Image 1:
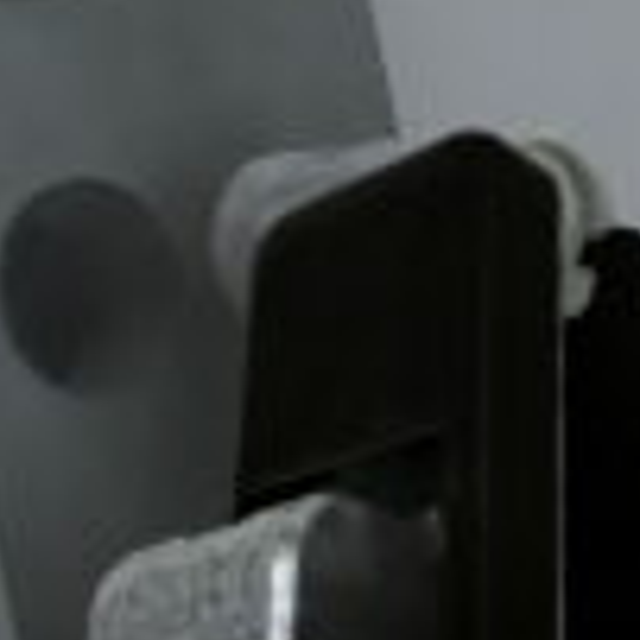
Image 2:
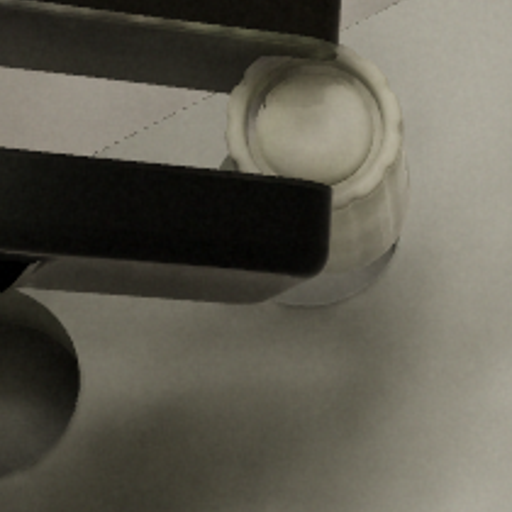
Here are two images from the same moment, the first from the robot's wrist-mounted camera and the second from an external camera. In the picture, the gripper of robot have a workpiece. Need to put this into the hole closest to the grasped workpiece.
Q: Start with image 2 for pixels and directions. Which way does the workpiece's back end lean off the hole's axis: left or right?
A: Left
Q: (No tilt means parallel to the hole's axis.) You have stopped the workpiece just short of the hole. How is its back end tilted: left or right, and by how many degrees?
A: Left, 3°
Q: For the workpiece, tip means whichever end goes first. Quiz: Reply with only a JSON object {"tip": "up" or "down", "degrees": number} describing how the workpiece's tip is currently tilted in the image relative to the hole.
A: {"tip": "up", "degrees": 5}
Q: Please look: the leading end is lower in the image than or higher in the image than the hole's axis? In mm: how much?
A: Lower, 4.1 mm
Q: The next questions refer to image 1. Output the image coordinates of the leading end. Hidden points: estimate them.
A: [282, 248]
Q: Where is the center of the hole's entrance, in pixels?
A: [93, 287]
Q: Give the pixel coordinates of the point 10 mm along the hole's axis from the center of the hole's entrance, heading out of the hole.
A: [157, 271]
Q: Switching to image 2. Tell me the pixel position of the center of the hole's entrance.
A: [306, 211]
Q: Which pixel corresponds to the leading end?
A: [328, 194]
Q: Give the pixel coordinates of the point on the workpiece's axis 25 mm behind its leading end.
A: [315, 133]
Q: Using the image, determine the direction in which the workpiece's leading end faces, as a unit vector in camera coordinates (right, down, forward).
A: [-0.09, 0.12, 0.99]
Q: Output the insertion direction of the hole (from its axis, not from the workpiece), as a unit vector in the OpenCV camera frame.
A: [-0.15, 0.21, 0.97]
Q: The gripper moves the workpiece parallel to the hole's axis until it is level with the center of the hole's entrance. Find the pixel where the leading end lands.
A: [324, 253]
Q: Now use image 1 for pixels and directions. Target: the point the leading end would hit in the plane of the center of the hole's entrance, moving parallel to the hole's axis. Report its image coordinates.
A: [139, 283]
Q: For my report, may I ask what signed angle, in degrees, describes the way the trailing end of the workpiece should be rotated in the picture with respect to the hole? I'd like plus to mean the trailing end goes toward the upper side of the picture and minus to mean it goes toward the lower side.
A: +5°
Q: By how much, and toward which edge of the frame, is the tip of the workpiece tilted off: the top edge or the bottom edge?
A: 5° toward the top edge
